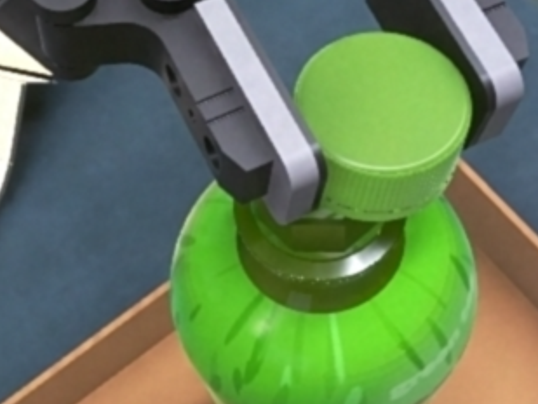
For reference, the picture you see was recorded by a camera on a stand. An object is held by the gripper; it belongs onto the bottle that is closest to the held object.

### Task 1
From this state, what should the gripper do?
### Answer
Swing the object's top 5.0 deg to the left and 2.9 deg toward the viewer, pivoting on its lower end. Shift the object 8.9 mm to the left and 2.7 mm toward the viewer. Then slide it straight on.

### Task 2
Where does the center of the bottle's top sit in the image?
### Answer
x=319, y=168

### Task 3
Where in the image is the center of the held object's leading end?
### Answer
x=369, y=148

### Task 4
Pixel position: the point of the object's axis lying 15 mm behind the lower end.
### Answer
x=381, y=101

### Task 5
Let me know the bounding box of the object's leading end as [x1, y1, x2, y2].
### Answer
[285, 79, 455, 221]

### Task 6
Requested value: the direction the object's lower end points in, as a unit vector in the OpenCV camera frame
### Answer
[0.10, 0.46, 0.88]

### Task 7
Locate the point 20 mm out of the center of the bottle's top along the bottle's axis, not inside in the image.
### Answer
x=319, y=113

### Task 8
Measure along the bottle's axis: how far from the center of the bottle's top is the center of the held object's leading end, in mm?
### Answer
3.4 mm

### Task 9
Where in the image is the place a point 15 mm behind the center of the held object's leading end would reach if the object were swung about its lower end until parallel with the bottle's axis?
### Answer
x=373, y=105

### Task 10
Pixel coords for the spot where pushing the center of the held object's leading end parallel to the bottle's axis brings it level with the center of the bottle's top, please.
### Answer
x=369, y=156
